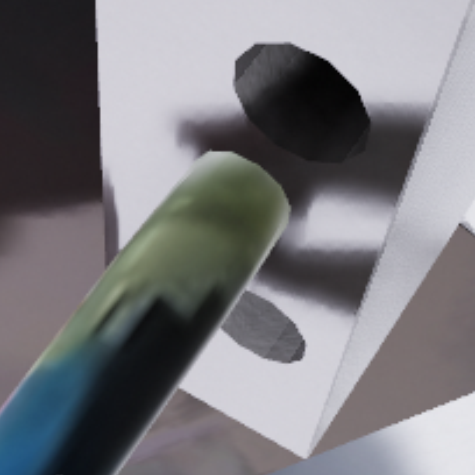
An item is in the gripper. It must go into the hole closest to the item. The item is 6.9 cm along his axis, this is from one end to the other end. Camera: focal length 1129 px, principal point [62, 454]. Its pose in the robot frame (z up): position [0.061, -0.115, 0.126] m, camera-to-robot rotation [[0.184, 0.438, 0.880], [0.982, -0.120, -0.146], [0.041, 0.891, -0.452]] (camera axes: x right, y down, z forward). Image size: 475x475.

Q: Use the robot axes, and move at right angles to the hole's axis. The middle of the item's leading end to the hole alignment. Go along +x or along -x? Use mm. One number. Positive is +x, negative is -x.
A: -5
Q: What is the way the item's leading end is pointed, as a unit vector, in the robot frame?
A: [0.04, 0.60, -0.80]
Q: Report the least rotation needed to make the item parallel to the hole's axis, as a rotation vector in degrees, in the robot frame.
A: [0, 0, 0]
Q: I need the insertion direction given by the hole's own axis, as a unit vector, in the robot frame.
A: [0.03, 0.60, -0.80]
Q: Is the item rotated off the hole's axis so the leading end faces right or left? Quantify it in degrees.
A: 0.0°
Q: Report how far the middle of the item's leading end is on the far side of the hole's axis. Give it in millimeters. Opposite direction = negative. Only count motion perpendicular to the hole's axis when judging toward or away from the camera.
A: 5
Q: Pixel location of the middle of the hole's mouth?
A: [299, 105]
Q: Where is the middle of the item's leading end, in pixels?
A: [242, 191]
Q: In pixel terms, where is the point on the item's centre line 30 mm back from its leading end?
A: [47, 456]
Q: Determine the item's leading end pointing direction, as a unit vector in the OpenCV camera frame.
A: [0.56, -0.77, 0.31]
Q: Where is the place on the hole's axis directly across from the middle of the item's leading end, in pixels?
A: [259, 159]
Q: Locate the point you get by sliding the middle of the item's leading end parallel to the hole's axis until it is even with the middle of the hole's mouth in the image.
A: [280, 138]
